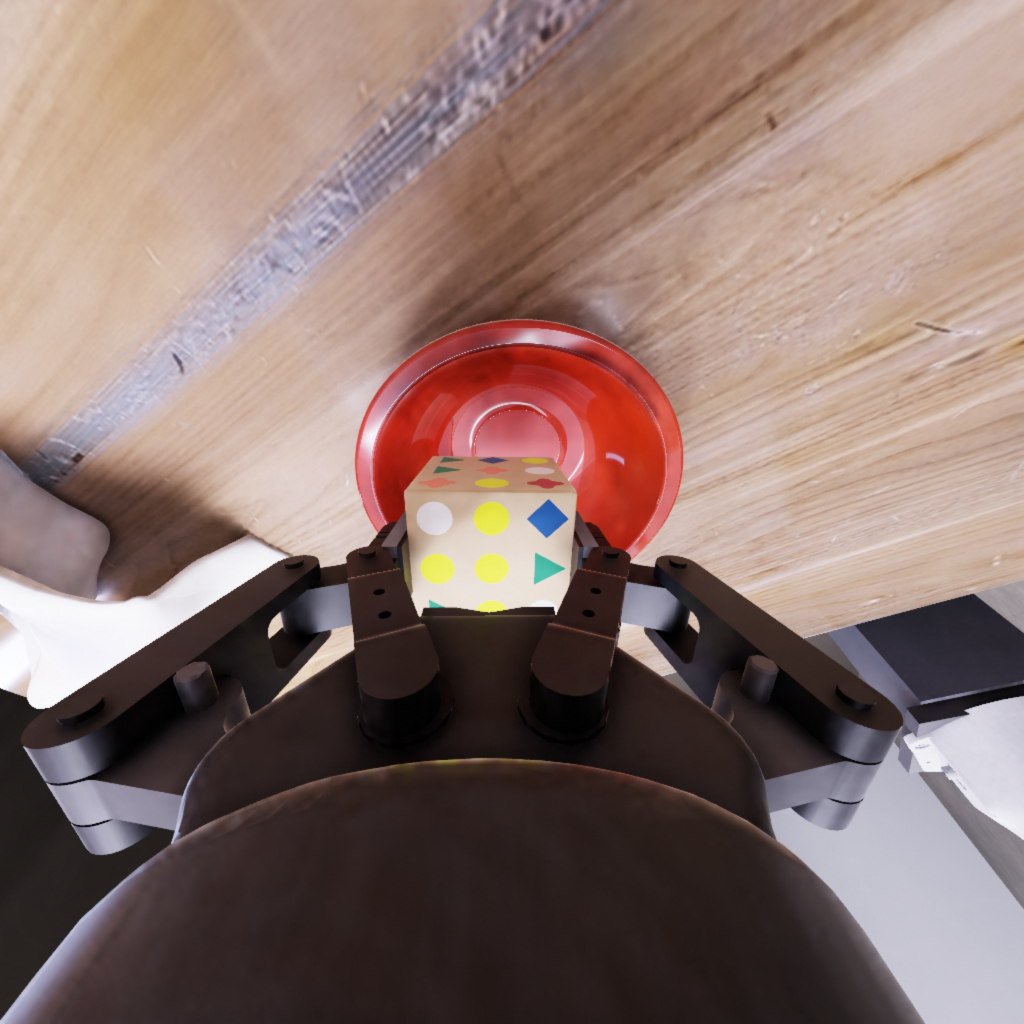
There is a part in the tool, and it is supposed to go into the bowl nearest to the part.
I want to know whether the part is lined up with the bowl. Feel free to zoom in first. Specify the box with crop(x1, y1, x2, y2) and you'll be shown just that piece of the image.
crop(190, 50, 820, 680)
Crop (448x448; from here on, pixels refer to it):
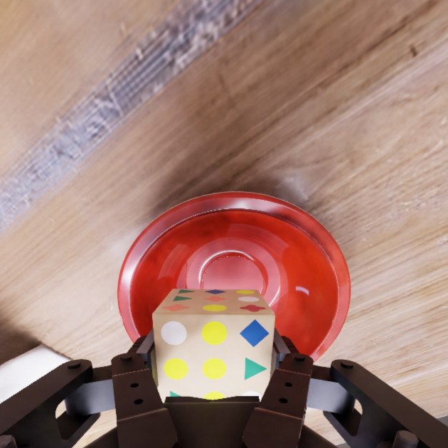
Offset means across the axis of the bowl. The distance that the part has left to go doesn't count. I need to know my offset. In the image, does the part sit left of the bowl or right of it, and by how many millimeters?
Left of it, 13.1 mm
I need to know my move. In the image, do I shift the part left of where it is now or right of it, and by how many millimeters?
Right of it, 13.1 mm
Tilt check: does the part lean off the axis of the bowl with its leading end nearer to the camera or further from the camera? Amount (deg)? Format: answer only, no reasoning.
17.8° further
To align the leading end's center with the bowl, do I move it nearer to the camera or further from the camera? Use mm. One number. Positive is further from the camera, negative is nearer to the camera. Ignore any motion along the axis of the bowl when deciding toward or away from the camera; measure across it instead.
-0.6
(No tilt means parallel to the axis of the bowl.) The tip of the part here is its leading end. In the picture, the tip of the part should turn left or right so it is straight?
right
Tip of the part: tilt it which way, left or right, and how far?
1.6° to the right
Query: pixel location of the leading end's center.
(215, 329)
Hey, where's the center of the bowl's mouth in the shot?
(234, 318)
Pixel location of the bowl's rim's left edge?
(132, 317)
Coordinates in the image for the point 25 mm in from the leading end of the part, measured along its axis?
(215, 343)
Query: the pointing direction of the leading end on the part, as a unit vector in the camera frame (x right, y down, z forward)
[-0.04, -0.34, 0.94]
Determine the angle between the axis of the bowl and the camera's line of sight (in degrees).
35.6
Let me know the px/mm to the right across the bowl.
1.4
